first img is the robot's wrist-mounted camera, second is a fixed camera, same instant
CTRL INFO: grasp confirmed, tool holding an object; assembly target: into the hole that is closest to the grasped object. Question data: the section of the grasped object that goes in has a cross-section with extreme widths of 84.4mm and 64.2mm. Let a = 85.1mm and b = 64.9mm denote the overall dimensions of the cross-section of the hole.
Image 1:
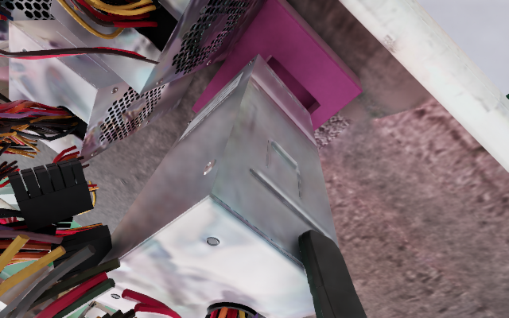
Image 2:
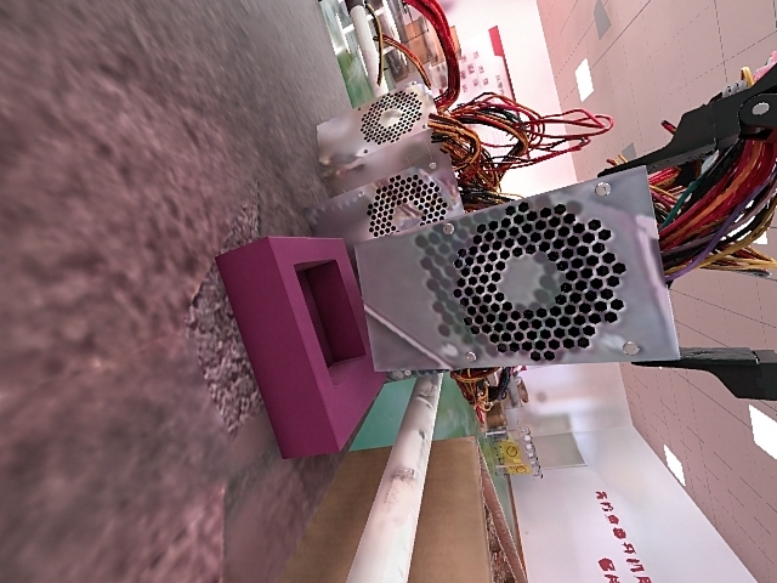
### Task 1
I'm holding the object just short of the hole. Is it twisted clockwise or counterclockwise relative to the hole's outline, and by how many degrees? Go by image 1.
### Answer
Clockwise, 7 degrees.

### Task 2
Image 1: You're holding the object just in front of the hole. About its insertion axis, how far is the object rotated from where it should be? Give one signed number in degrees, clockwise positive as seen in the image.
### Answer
+7°

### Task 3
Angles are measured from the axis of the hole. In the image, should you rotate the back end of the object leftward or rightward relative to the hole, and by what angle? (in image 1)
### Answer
Leftward, 12°

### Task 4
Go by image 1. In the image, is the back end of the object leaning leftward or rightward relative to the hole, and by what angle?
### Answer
Rightward, 12°

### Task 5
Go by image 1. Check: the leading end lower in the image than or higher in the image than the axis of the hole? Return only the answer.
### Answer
Higher

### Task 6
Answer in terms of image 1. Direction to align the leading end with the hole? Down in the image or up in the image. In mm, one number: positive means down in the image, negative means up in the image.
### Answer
8.0

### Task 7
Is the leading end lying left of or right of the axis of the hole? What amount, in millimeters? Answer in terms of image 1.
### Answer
Left, 6.8 mm

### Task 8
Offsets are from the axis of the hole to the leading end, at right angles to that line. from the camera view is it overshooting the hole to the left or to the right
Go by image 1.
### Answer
to the left

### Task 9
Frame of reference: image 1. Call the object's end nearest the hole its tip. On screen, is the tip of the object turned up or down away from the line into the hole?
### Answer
up
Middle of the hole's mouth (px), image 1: [266, 111]
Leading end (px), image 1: [247, 116]
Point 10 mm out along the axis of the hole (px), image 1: [263, 114]
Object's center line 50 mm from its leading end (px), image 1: [239, 148]
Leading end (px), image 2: [387, 302]
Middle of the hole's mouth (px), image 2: [335, 316]
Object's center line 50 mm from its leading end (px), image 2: [453, 292]
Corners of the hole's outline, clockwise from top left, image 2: [292, 263], [336, 258], [367, 355], [334, 390]
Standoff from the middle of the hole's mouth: 37.8 mm
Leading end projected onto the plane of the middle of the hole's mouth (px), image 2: [341, 315]
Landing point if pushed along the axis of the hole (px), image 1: [259, 102]
